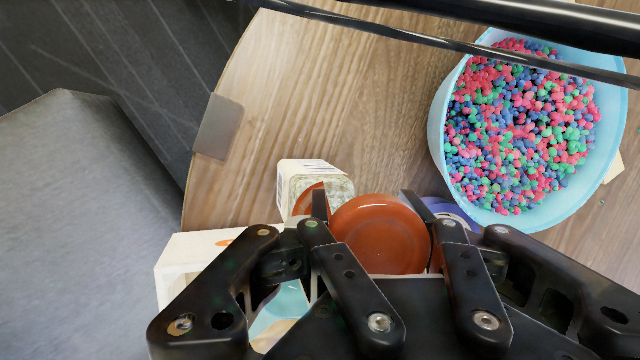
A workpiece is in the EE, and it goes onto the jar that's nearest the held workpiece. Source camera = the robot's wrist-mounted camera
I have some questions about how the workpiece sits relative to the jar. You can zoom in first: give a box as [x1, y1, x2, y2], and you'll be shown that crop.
[270, 170, 450, 350]
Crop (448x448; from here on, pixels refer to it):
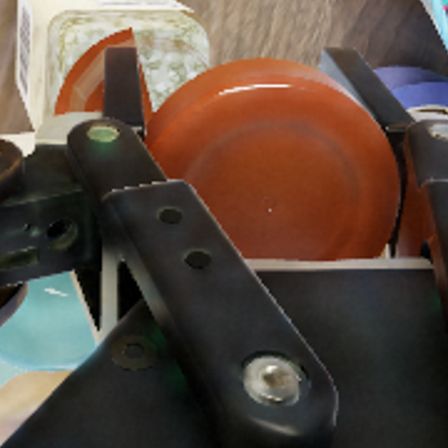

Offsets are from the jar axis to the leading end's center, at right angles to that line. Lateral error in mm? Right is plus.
7.5 mm

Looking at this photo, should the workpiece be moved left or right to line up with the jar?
It should be moved left.

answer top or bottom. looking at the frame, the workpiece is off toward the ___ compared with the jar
top

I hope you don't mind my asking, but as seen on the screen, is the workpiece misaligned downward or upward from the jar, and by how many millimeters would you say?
Upward, 3.1 mm

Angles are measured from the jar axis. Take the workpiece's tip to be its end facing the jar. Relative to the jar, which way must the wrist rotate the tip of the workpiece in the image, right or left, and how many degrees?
Left, 12 degrees

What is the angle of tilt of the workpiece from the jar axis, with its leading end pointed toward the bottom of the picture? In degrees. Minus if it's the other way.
-1

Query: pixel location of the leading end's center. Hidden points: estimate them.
(255, 175)

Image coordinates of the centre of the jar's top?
(157, 128)

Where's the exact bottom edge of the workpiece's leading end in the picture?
(250, 286)

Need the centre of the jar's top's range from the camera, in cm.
17.6 cm

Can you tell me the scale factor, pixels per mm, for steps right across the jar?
4.3

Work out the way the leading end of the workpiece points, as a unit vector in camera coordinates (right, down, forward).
[-0.04, -0.24, 0.97]

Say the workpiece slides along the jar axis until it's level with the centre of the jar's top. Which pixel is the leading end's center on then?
(190, 112)

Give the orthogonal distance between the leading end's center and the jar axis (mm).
8.2 mm
